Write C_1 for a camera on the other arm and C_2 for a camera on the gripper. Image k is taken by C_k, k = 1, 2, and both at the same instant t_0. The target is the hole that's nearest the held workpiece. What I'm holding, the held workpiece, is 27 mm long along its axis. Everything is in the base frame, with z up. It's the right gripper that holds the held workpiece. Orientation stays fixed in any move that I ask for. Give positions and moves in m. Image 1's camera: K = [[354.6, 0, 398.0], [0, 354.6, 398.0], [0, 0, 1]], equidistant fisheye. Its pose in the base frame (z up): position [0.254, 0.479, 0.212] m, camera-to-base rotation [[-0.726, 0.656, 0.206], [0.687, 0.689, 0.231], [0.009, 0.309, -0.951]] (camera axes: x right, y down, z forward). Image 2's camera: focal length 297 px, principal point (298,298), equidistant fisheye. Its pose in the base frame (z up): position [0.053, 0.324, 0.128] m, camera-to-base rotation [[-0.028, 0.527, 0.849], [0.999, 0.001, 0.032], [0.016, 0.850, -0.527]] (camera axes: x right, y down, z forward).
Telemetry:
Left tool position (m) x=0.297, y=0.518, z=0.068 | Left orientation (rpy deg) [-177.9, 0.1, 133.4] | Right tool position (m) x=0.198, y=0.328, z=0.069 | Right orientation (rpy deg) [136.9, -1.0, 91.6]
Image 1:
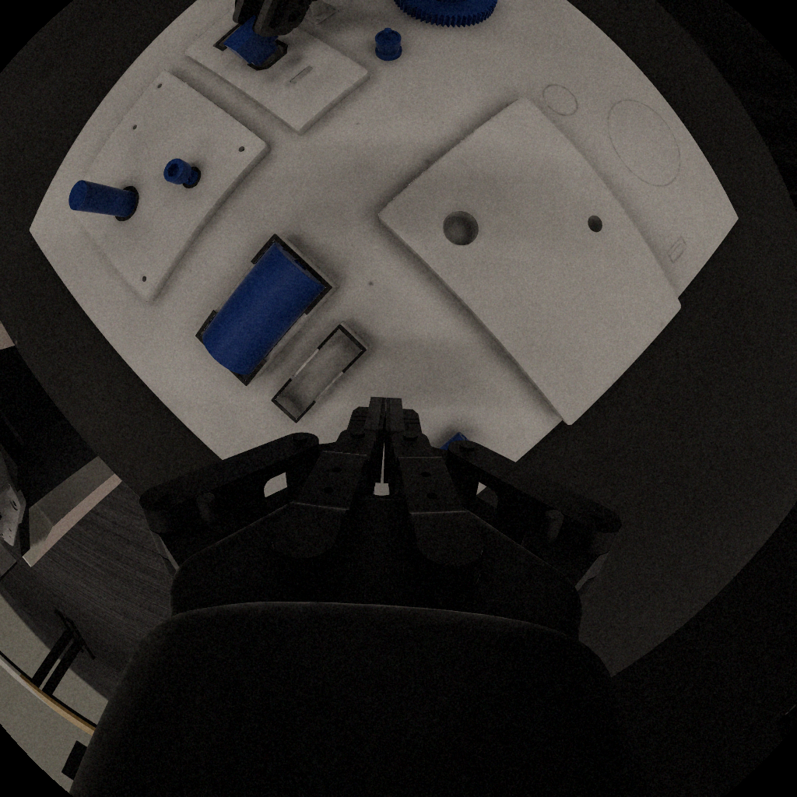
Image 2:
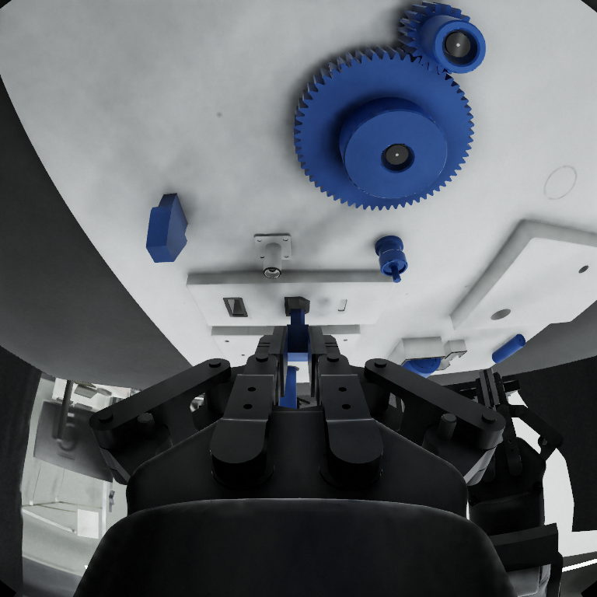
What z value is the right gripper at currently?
0.069
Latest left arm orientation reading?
[-177.9, 0.1, 133.4]
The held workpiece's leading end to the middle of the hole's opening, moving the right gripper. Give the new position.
x=0.196, y=0.328, z=0.065
